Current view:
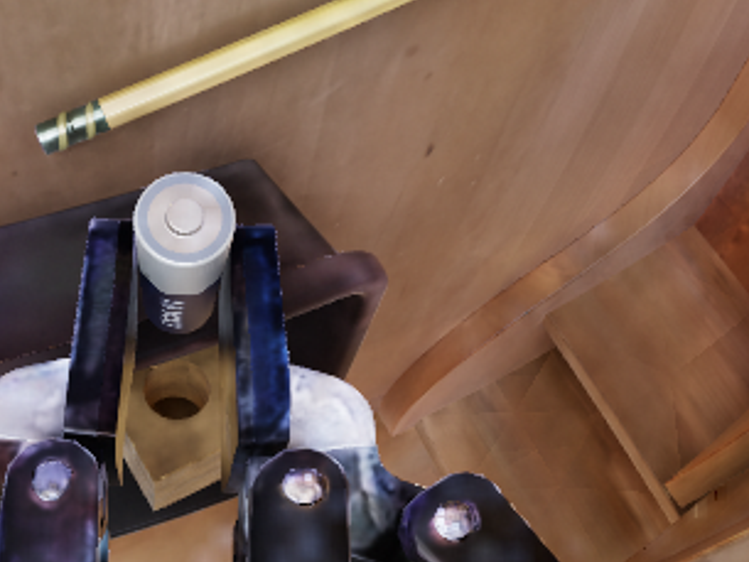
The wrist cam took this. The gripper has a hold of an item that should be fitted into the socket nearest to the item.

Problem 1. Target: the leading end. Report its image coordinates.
(178, 299)

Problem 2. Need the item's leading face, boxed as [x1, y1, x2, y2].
[143, 266, 213, 333]

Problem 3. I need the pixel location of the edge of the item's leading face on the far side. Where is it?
(180, 266)

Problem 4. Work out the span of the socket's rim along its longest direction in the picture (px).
67 px

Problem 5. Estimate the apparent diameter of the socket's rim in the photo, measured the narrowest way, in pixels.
59 px

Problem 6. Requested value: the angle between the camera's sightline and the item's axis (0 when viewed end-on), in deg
13°

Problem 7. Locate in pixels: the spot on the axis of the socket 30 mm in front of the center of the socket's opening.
(180, 331)

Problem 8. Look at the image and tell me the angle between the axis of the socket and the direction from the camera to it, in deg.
22°

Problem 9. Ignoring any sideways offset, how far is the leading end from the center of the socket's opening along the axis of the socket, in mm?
29 mm

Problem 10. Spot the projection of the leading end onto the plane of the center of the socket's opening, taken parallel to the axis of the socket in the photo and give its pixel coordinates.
(175, 359)

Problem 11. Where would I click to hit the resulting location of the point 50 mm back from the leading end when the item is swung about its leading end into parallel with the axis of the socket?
(187, 133)

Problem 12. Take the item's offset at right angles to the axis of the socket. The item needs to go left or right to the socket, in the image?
Right

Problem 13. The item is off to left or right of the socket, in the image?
Left

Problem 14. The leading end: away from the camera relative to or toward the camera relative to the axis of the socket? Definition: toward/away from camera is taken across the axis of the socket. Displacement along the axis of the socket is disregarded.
away

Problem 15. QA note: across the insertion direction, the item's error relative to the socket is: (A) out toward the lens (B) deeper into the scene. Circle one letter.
B

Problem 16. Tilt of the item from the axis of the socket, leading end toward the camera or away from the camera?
away

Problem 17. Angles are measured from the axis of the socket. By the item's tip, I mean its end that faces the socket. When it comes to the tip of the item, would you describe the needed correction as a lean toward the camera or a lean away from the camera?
Toward
